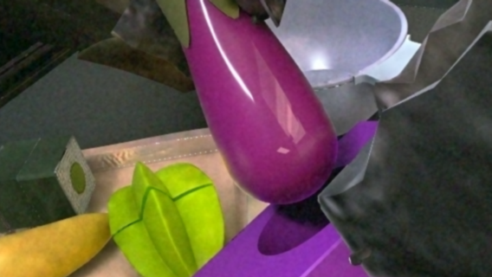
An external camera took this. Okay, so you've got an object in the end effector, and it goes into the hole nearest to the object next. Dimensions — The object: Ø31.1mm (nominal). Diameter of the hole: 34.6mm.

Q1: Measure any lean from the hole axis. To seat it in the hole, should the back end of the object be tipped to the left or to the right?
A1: left
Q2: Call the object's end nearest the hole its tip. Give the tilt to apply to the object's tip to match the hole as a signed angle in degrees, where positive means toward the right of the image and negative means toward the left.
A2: +12.5°
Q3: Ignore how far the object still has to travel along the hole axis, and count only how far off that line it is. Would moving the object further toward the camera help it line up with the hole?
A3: Yes
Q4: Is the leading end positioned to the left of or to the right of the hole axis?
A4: right
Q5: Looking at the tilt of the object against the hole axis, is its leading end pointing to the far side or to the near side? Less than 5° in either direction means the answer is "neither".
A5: near side
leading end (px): (306, 197)
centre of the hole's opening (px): (307, 208)
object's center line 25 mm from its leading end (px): (263, 115)
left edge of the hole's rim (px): (258, 249)
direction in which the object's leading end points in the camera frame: [0.46, 0.89, -0.03]
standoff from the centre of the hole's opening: 0.21 cm
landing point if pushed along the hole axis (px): (310, 203)
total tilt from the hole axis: 19.6°
